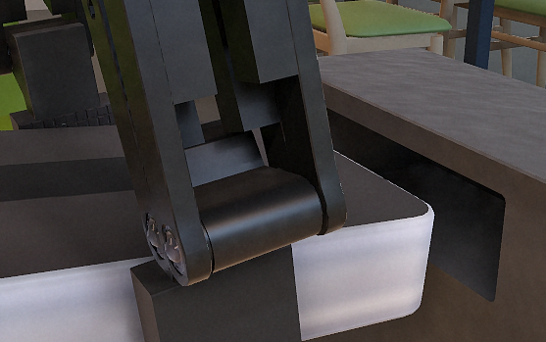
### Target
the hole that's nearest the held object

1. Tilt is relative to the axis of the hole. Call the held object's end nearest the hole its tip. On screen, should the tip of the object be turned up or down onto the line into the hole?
up
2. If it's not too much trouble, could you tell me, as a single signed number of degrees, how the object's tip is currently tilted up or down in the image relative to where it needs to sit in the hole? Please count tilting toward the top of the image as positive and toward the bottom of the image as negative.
-5°
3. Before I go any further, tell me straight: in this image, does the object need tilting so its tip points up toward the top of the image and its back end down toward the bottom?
Yes
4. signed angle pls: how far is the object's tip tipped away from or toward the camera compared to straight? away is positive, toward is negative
+3°
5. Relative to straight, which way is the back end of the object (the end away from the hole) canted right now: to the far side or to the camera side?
Camera side
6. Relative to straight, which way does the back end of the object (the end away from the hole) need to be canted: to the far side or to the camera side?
Far side
